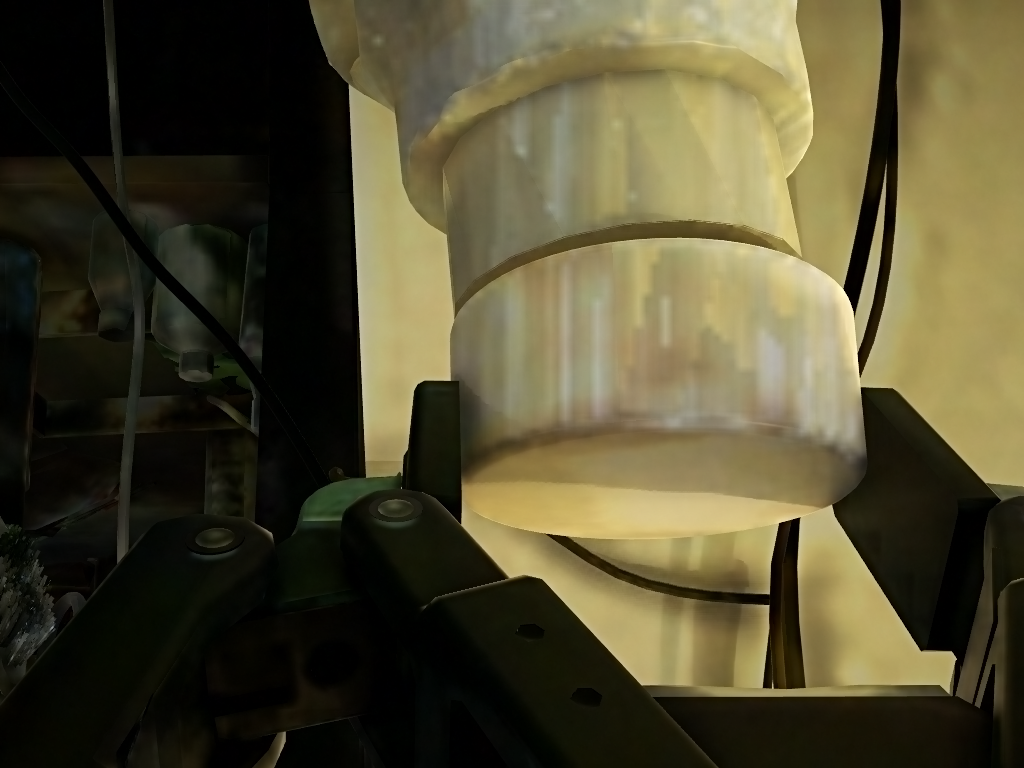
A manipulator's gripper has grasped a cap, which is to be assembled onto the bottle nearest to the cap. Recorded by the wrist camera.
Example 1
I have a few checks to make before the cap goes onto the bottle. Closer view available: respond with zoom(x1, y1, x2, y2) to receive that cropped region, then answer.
zoom(350, 90, 980, 720)
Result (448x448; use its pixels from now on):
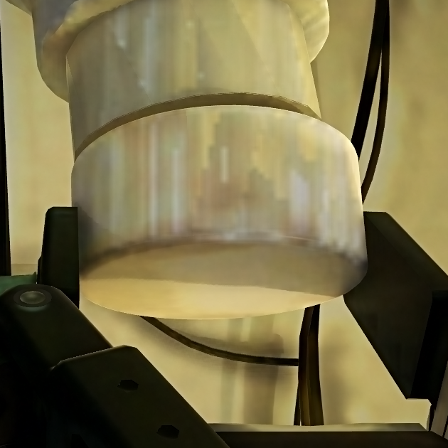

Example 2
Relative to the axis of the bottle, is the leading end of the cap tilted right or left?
right

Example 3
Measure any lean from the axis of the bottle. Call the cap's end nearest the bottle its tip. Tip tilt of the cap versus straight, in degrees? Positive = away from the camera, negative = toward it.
+3°

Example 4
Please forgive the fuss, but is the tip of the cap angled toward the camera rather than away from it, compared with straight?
No

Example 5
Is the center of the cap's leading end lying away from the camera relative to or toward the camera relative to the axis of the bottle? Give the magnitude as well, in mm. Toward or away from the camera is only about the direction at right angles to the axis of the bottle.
toward, 0.3 mm
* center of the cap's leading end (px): (211, 170)
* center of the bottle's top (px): (197, 152)
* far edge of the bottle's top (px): (204, 192)
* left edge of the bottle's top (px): (75, 171)
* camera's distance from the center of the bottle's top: 17.5 cm
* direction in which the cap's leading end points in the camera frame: [0.00, -0.93, 0.37]
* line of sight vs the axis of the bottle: 68°
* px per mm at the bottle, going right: 4.5
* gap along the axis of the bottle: 5.0 mm
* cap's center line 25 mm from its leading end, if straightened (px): (228, 280)
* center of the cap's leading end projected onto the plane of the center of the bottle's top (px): (208, 149)
